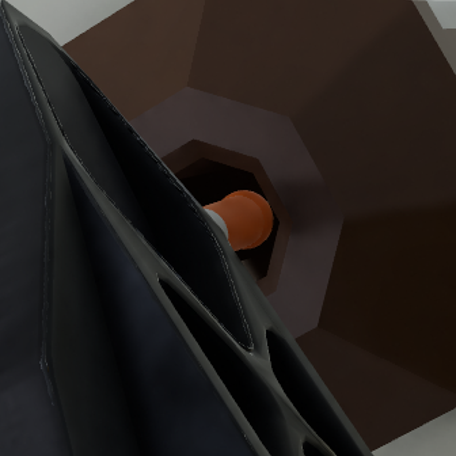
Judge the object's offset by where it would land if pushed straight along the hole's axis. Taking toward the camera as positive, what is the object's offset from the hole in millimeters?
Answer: 5.4 mm

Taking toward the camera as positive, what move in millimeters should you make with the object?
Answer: -5.4 mm

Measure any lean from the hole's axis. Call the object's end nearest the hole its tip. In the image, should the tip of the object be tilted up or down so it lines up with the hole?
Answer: down
